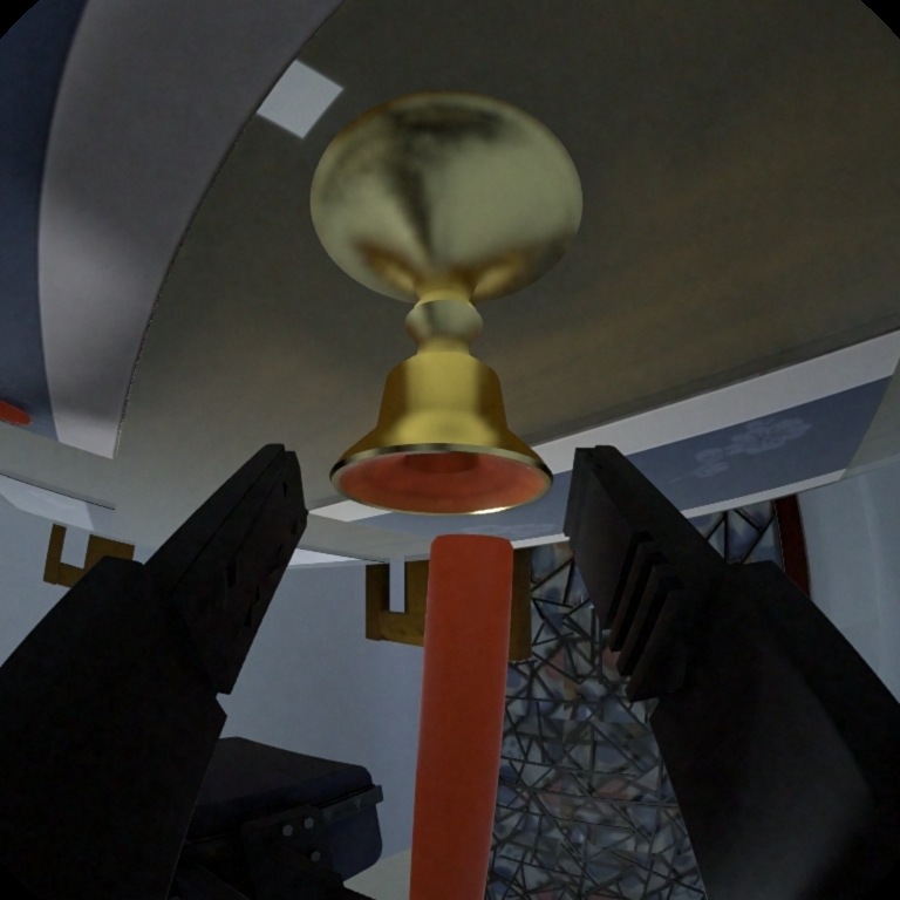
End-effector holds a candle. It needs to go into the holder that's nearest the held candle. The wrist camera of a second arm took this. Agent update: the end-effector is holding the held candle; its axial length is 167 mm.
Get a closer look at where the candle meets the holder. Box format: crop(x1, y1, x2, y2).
crop(280, 260, 770, 750)
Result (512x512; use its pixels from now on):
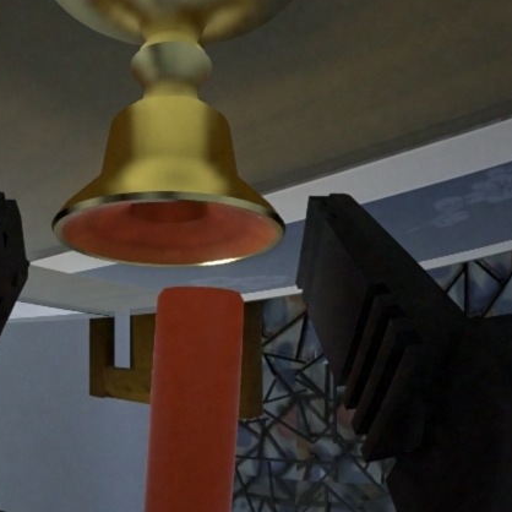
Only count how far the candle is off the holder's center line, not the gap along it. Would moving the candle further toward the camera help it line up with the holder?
No
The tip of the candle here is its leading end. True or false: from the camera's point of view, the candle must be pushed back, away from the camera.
True
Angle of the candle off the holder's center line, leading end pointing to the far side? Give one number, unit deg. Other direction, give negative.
-2
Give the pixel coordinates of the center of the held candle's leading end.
(201,292)
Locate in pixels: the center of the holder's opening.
(168,241)
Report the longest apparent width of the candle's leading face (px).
86 px
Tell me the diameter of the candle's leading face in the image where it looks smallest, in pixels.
12 px
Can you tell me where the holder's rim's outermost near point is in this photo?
(164,204)
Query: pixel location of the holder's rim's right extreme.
(269,241)
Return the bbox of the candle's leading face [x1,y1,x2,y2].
[158, 285, 244, 298]
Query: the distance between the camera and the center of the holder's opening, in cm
6.6 cm
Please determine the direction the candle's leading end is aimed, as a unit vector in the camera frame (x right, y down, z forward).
[0.06, -0.94, 0.34]
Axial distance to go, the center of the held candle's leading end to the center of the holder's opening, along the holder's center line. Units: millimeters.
8.7 mm
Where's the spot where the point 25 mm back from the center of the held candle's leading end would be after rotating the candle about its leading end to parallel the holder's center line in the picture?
(201,477)
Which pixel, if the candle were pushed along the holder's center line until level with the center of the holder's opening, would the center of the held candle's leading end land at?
(200,230)
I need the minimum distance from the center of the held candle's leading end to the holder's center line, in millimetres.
7.0 mm
